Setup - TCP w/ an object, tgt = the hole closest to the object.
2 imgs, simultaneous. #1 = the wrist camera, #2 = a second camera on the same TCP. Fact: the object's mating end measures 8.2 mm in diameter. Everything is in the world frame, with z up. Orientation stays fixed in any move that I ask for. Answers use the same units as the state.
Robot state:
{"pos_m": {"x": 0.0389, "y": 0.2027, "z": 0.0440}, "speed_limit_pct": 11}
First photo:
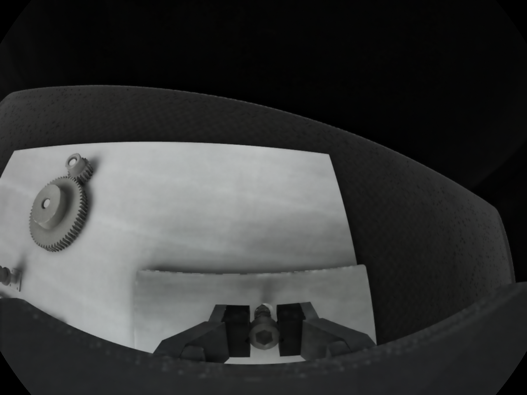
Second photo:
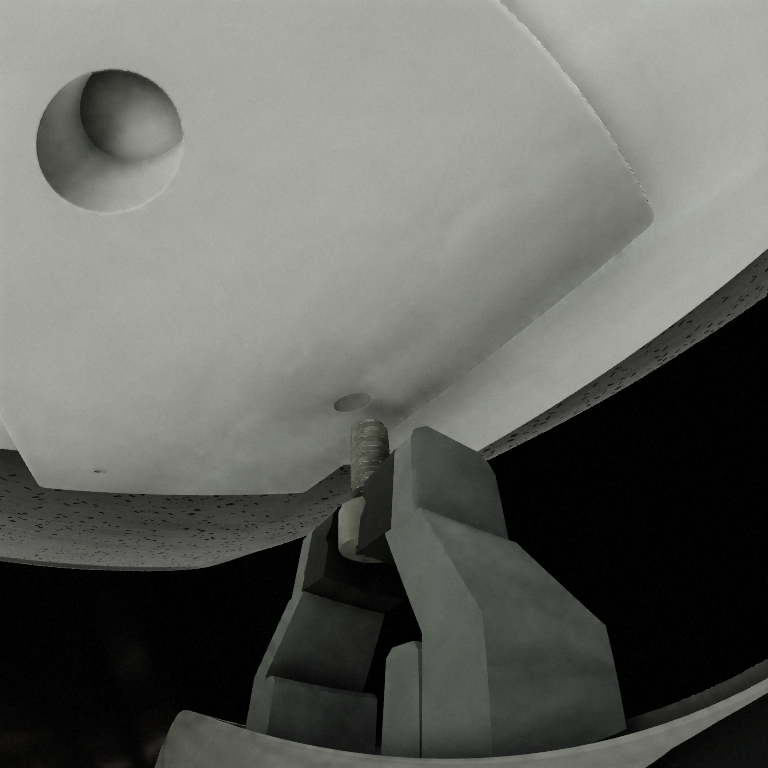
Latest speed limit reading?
11%
